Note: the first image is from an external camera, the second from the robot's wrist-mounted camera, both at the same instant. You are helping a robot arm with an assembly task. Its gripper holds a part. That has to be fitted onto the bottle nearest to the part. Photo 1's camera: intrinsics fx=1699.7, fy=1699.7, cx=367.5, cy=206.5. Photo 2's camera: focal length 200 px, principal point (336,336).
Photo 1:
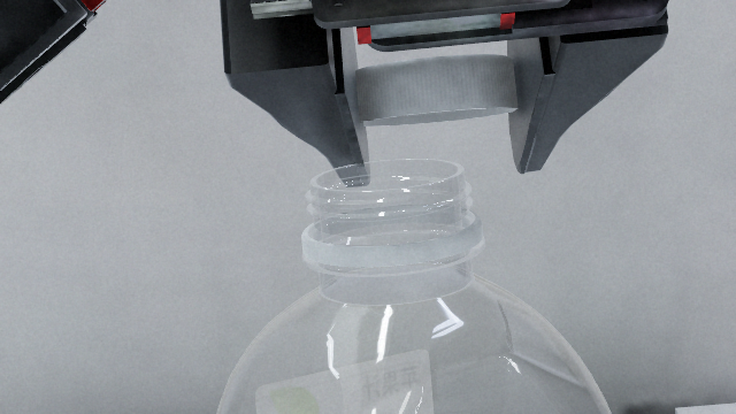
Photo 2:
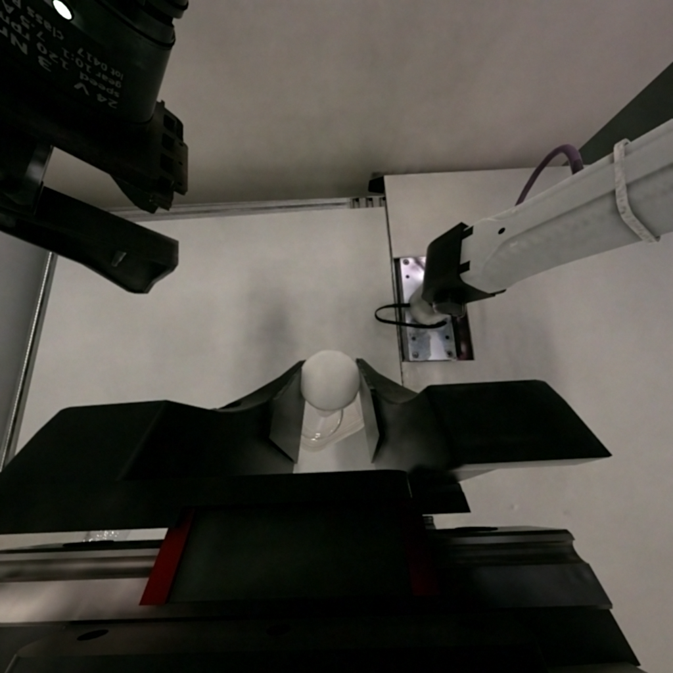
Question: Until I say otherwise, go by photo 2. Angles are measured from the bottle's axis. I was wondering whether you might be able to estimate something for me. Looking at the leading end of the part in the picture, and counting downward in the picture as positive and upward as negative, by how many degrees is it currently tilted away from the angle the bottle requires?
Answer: +13.3°
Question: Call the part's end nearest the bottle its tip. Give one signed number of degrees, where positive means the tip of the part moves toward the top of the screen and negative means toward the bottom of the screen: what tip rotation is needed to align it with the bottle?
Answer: 13.3
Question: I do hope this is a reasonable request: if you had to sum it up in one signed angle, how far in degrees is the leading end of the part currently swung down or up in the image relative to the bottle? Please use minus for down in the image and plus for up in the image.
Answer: -13.3°
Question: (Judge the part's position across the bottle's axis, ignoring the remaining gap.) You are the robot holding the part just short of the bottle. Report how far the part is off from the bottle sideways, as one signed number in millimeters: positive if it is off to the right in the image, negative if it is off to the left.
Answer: +12 mm
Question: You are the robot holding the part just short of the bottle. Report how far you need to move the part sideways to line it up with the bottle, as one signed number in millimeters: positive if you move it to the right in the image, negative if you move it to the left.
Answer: -12 mm
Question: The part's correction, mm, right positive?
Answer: -12 mm
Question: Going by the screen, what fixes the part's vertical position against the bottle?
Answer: Bring it lower
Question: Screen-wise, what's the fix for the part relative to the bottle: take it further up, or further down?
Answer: Take it further down on the screen.
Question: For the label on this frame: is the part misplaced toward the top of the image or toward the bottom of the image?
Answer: Top
